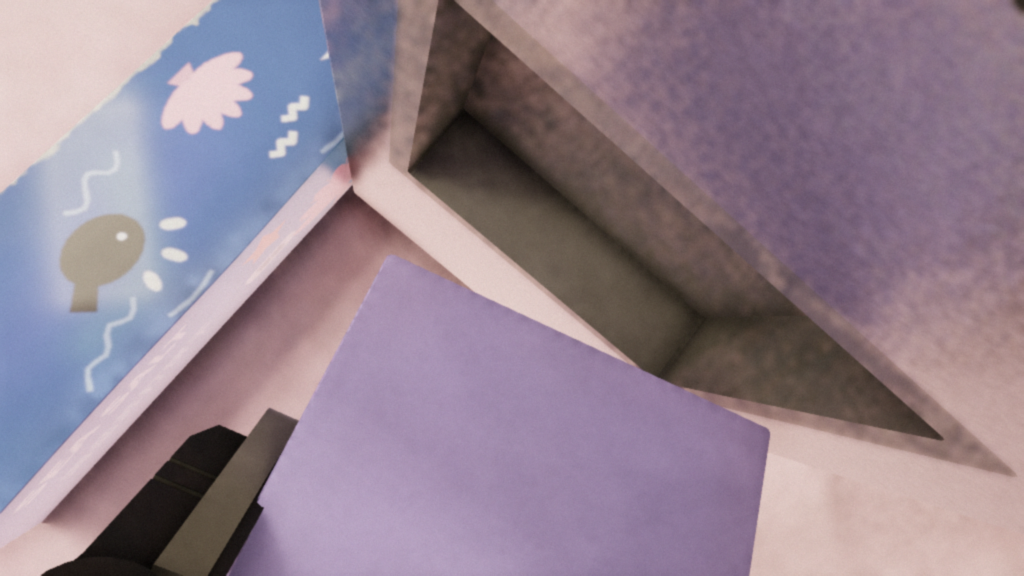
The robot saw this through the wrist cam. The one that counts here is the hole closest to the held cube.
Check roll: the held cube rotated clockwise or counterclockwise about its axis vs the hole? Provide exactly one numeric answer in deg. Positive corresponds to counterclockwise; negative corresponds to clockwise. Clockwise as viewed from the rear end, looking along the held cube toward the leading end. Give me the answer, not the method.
1.4

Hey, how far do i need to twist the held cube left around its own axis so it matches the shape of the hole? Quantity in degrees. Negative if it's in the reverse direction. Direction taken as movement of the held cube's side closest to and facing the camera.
-1.4

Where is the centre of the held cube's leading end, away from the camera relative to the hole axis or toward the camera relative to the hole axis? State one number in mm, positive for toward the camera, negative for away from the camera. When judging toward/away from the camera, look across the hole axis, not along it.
-31

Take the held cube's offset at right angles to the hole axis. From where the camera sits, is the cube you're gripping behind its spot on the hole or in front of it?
Behind

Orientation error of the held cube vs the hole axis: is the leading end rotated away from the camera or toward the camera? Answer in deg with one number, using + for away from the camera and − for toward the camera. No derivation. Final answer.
15.4

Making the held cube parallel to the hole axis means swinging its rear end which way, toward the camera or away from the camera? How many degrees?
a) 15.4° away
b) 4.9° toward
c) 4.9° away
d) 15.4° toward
a

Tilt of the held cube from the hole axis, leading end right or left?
Left

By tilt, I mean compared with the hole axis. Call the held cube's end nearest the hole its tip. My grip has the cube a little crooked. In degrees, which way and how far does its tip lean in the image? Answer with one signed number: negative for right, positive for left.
17.8°

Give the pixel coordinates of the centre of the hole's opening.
(593, 265)

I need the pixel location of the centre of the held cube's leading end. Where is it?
(517, 387)

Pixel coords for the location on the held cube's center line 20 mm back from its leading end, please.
(484, 483)

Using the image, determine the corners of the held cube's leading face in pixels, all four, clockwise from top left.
(390, 247), (773, 428), (587, 465), (343, 360)

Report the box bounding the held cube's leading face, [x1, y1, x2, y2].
[343, 247, 773, 465]

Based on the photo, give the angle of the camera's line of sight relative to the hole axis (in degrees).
73.4

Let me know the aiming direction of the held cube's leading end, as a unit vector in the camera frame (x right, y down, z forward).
[0.31, -0.84, 0.44]

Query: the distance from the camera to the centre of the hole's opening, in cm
10.3 cm

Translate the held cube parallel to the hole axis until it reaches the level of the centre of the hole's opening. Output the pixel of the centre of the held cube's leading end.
(579, 306)

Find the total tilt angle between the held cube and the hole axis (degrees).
23.4

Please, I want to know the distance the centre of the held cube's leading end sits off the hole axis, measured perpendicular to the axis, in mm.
31
